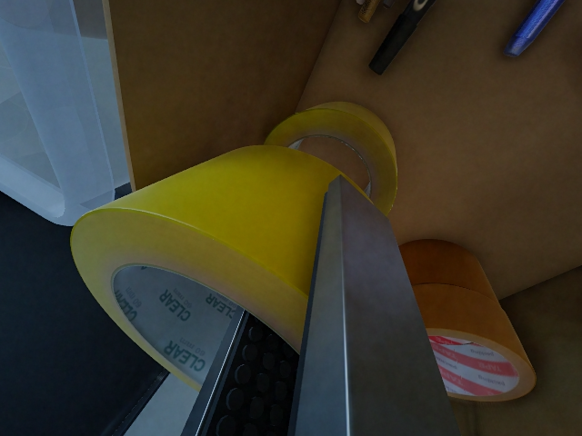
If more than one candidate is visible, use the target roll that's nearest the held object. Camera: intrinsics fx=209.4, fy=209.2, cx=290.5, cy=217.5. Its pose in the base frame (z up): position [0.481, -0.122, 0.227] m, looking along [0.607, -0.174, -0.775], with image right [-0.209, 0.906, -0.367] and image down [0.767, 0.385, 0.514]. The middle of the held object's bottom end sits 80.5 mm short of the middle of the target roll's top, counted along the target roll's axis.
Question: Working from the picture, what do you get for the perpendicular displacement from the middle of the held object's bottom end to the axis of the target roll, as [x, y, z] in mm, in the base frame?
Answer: [-5.4, 0.3, 0.0]

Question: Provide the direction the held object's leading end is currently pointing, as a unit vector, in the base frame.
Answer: [0.02, -0.01, -1.00]
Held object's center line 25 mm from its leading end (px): [258, 282]
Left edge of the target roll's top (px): [256, 177]
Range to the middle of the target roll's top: 18.4 cm
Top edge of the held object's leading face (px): [275, 145]
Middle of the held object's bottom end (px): [278, 250]
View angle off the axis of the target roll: 28.1 deg
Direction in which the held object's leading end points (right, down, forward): [0.35, -0.50, 0.79]

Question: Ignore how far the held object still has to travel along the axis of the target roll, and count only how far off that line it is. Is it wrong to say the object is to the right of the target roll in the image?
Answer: Yes

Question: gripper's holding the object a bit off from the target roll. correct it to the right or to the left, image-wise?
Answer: to the right

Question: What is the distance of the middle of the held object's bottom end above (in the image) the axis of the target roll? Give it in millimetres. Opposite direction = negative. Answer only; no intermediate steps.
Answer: -5.2

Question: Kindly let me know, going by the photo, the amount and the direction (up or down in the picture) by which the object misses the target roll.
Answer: Down, 5.2 mm
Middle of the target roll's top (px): [318, 187]
